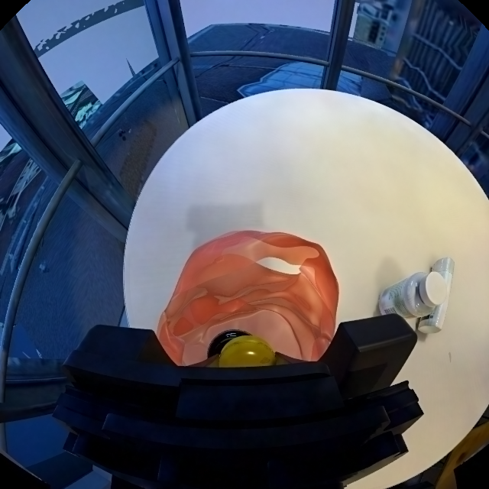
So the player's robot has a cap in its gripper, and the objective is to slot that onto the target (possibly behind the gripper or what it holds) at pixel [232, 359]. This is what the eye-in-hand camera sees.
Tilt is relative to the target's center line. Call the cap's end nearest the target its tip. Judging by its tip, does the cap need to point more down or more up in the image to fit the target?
down
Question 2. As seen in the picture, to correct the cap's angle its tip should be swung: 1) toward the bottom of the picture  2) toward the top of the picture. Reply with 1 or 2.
1
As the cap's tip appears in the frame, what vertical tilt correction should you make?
Tip tilted down
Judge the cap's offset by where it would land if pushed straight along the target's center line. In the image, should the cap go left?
Yes
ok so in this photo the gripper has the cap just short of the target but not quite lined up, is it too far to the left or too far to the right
too far to the right
